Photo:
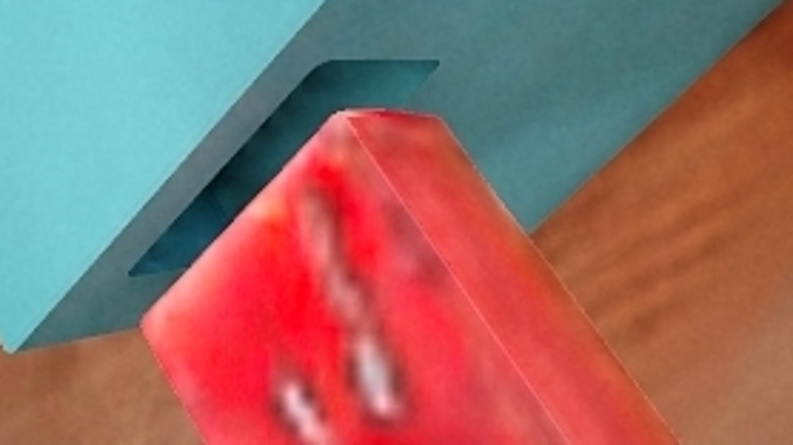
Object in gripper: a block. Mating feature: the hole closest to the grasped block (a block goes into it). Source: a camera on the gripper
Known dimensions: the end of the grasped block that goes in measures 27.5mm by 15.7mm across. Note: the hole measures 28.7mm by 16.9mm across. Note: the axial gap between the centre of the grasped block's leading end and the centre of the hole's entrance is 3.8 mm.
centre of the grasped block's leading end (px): (287, 213)
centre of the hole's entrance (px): (284, 168)
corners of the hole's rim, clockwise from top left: (320, 59), (445, 59), (255, 257), (122, 278)
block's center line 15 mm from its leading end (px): (382, 359)
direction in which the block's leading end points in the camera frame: [-0.54, -0.72, 0.43]
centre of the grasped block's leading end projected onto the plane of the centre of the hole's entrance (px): (265, 178)

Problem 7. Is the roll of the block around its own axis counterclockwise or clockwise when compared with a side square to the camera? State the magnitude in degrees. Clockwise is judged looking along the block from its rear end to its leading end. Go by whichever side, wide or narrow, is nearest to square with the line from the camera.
31° counterclockwise

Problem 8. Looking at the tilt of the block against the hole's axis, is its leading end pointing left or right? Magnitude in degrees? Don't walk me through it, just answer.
1° left

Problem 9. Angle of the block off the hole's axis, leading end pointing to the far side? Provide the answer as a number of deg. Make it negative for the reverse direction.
2

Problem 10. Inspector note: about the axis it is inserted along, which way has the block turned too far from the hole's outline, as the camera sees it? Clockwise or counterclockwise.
clockwise

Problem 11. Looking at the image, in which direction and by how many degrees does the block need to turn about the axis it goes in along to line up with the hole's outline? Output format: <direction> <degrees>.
counterclockwise 5
